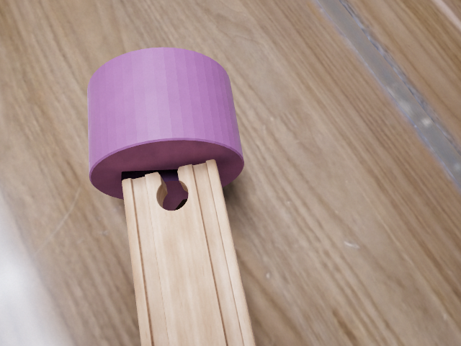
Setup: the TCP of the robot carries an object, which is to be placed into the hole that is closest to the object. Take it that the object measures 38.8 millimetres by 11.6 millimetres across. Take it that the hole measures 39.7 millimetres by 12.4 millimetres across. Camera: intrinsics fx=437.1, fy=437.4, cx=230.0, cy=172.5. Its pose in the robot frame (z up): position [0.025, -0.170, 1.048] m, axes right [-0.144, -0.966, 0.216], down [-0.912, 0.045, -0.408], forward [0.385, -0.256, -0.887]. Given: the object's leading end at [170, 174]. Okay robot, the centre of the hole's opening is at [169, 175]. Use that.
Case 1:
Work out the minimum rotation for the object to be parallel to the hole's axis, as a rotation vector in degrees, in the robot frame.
[0, -2, -3]
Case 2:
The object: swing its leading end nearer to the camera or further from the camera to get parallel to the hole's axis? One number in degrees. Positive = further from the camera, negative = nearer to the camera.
-1.3
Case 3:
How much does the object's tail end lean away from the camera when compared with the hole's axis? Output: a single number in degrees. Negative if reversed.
-1.3
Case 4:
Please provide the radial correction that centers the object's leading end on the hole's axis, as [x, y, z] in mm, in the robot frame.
[0.0, 0.1, -5.2]
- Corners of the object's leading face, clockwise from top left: [120, 179], [214, 157], [218, 169], [129, 189]
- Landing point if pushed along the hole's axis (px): [170, 170]
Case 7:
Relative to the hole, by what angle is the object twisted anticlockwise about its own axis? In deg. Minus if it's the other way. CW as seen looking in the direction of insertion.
18.0
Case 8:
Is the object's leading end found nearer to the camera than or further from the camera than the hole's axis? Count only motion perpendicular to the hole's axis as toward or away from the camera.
Nearer
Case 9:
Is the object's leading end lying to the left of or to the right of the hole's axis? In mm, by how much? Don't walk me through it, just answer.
Right, 0.8 mm
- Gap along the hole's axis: 1.6 mm
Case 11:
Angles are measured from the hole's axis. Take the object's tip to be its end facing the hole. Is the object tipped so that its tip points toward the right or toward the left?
Its tip points toward the left.
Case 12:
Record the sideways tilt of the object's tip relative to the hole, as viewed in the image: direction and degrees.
Left, 3.5°
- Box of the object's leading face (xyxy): [120, 157, 218, 189]
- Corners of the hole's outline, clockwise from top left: [121, 171], [217, 167], [211, 179], [121, 183]
